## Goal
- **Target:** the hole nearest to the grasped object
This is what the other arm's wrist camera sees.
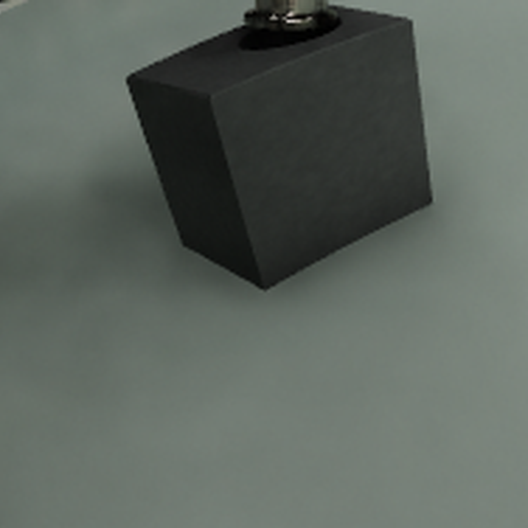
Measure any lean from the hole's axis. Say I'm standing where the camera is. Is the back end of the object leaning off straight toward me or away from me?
Away

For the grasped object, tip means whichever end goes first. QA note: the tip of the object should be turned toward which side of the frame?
Right

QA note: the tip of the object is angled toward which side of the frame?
Left
